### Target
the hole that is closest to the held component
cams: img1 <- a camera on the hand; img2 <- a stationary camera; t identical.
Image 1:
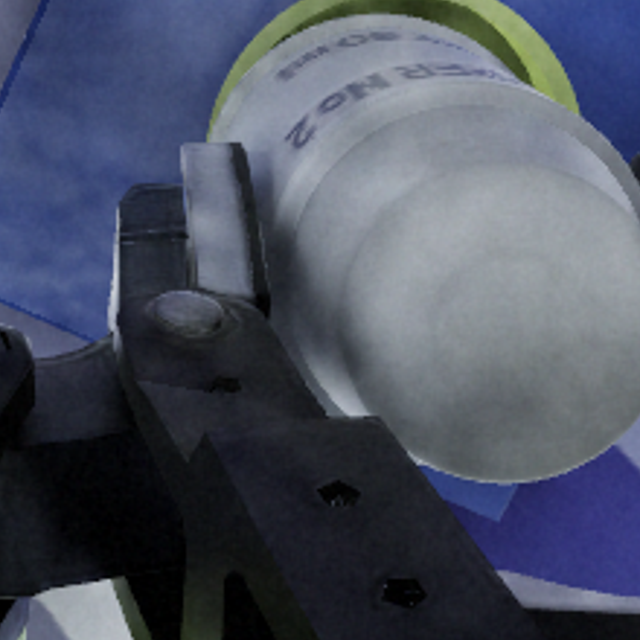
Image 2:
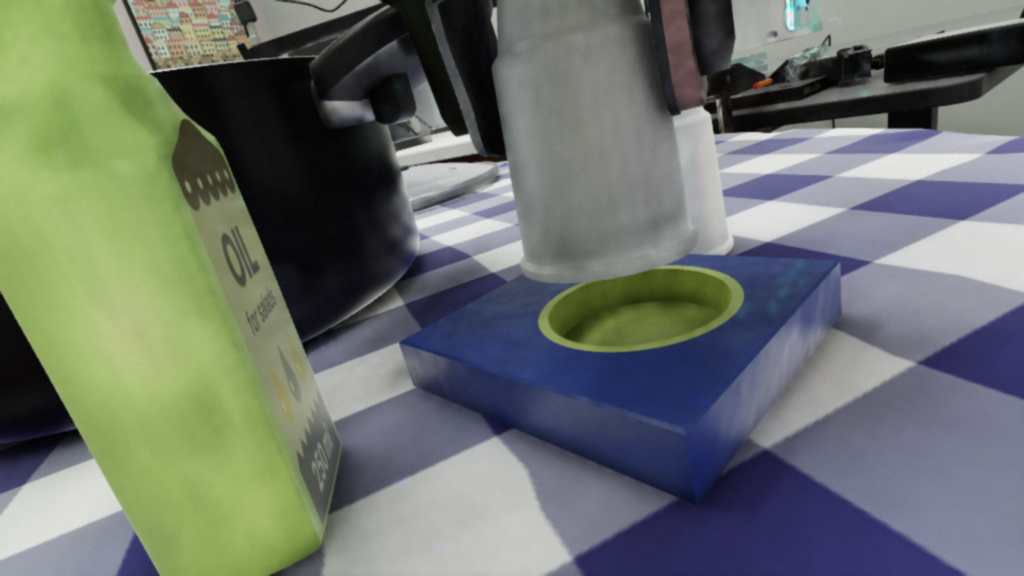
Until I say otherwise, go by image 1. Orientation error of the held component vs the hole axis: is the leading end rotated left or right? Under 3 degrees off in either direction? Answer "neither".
neither

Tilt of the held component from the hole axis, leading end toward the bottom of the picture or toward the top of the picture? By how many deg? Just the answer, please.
3 degrees down
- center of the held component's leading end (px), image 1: (375, 186)
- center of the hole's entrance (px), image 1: (394, 161)
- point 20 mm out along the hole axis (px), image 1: (422, 195)
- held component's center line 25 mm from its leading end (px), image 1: (411, 225)
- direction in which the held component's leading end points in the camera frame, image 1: [0.03, -0.09, 1.00]
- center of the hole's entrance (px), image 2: (635, 302)
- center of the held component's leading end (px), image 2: (607, 253)
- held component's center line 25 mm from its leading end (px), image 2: (590, 157)
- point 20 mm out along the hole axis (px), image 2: (623, 231)
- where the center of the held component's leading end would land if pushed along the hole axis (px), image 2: (616, 304)
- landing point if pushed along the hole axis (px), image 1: (358, 162)

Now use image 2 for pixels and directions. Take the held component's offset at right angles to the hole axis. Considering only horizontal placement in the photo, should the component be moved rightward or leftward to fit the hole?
It should be moved rightward.

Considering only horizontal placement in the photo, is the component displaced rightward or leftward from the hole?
It's displaced leftward.

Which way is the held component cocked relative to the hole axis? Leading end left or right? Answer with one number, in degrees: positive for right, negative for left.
-1
